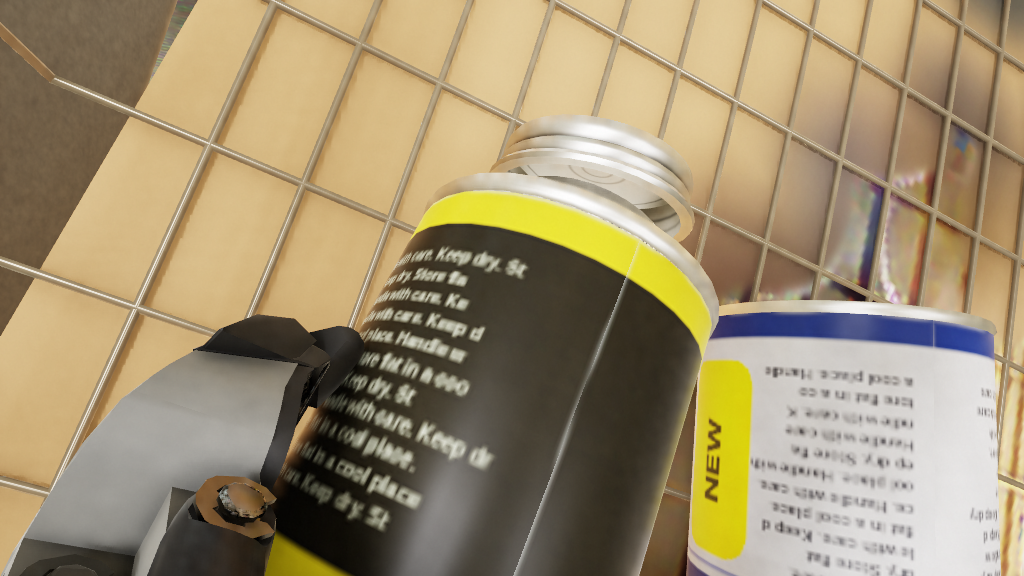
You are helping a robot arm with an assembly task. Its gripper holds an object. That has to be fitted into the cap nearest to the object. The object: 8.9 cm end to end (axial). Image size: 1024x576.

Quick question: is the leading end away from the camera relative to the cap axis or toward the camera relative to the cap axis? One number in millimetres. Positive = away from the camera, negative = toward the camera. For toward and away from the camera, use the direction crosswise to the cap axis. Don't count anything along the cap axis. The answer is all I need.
0
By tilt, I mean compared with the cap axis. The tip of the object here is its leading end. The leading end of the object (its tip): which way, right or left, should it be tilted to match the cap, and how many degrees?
Left, 6.9°
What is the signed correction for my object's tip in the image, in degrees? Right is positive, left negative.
-6.9°
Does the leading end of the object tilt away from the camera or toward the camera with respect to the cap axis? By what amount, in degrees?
Away, 11.4°
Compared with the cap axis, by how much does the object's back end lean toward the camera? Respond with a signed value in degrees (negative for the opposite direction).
11.4
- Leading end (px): (581, 233)
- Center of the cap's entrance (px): (586, 209)
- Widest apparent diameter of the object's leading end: 172 px
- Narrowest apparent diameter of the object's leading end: 89 px
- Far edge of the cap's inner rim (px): (578, 238)
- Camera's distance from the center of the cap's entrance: 13.6 cm
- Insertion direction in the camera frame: [0.27, -0.94, 0.21]
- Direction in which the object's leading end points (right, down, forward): [0.39, -0.84, 0.39]
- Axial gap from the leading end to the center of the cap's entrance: 6 mm
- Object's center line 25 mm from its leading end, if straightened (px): (553, 335)
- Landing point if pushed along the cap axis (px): (587, 210)
